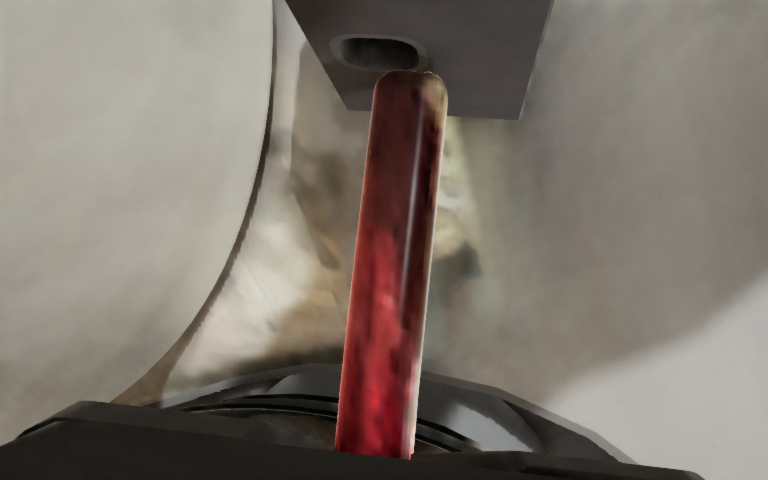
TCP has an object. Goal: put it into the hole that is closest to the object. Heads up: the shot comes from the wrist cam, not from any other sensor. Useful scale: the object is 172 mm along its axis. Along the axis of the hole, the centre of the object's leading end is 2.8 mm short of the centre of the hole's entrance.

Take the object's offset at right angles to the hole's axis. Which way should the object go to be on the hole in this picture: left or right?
left

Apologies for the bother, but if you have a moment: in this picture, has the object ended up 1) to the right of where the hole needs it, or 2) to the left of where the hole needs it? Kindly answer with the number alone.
1

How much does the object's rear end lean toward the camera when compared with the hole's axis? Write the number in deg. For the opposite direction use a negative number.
-1
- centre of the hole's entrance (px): (379, 54)
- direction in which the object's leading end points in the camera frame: [0.10, -0.99, 0.09]
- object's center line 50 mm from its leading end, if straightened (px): (387, 312)
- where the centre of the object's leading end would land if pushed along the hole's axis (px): (414, 62)
